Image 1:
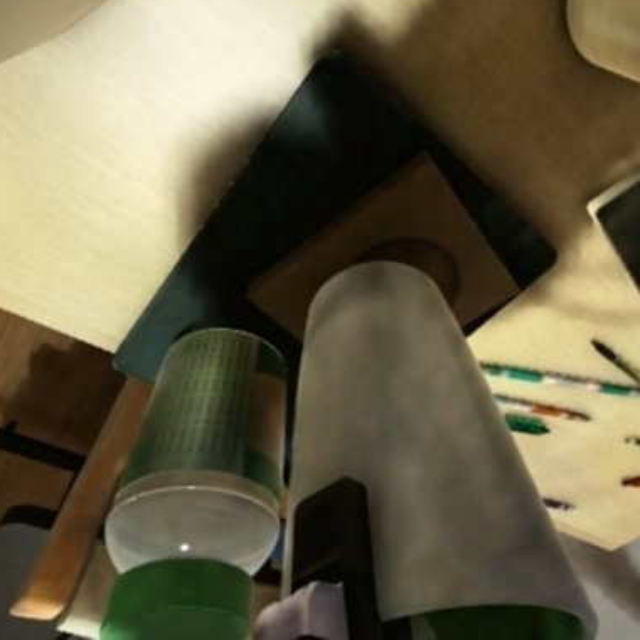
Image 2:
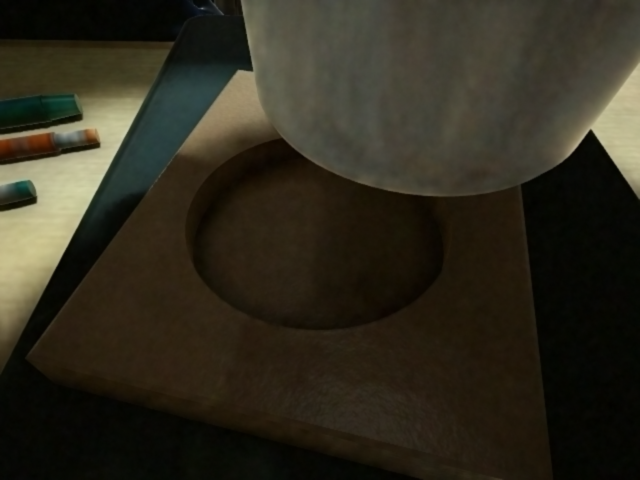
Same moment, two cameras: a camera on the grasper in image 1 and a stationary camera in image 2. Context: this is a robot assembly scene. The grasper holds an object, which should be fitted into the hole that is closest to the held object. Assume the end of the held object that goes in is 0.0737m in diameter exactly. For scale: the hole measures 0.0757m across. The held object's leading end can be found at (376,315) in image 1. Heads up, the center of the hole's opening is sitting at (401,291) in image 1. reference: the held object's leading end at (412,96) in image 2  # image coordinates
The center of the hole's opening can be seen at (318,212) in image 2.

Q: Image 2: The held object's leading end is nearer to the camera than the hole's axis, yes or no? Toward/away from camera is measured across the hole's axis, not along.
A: No

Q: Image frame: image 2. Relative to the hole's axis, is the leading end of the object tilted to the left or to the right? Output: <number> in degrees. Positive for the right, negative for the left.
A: -1

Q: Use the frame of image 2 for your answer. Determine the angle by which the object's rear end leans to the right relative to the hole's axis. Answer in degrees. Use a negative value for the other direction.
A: 1

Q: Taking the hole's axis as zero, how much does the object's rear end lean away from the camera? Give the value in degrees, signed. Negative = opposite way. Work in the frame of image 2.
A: 0
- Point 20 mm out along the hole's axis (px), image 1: (407,311)
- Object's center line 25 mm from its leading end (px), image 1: (382,346)
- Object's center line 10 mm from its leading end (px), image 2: (421,55)
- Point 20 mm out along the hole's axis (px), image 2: (319,157)
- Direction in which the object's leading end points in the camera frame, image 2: [-0.03, 0.65, 0.76]
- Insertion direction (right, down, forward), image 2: [-0.01, 0.65, 0.76]
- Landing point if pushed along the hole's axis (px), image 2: (392,201)
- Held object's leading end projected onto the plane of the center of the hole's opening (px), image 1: (369,279)

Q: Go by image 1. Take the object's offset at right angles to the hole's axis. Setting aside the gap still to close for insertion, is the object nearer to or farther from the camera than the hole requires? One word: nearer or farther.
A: nearer

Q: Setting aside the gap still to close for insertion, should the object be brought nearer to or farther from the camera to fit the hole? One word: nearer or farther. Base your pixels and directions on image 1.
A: farther

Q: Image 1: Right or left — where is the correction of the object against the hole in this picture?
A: Right
